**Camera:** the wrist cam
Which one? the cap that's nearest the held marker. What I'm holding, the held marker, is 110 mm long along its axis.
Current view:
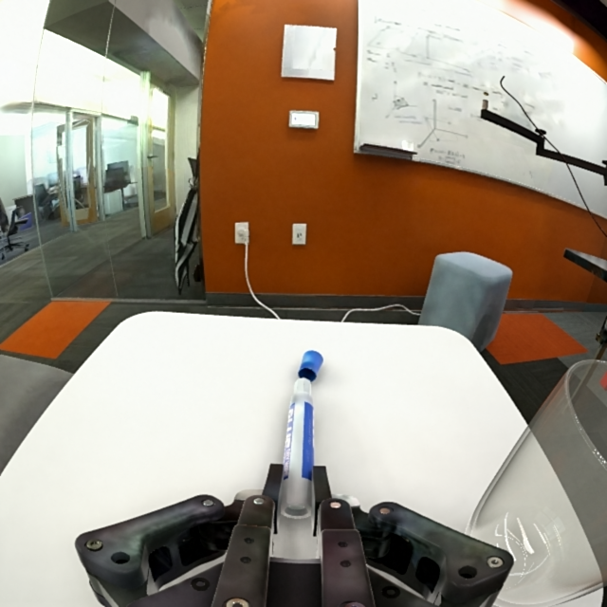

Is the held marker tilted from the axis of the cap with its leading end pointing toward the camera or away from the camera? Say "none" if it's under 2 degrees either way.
away
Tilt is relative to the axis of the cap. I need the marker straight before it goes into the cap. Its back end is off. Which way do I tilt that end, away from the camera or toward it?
Away from the camera.
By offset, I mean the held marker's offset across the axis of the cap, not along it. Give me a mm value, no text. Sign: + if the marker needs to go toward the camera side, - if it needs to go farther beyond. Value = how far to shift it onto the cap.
-3.9
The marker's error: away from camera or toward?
Toward the camera.
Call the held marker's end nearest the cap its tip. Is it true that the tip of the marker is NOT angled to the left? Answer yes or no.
no
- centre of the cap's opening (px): (307, 374)
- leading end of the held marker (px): (302, 384)
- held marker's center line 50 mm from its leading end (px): (300, 429)
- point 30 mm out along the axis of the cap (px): (298, 398)
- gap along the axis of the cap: 17.1 mm
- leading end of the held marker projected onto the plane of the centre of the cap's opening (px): (307, 371)
